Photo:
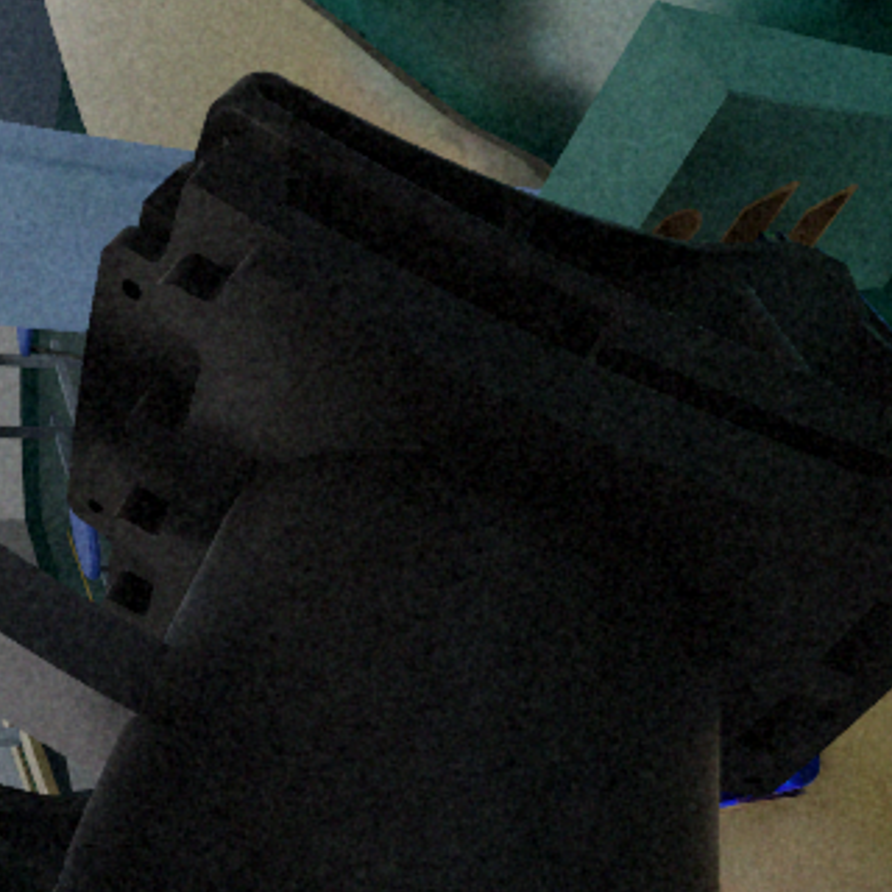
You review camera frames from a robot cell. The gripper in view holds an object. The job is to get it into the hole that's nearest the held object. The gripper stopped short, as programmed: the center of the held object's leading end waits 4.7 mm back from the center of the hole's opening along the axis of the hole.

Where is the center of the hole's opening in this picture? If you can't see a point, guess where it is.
(746, 231)
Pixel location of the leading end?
(757, 247)
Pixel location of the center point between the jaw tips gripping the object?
(788, 298)
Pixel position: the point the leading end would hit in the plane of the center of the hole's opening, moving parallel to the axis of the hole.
(745, 232)
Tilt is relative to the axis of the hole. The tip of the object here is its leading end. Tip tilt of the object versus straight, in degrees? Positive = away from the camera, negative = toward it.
+5°
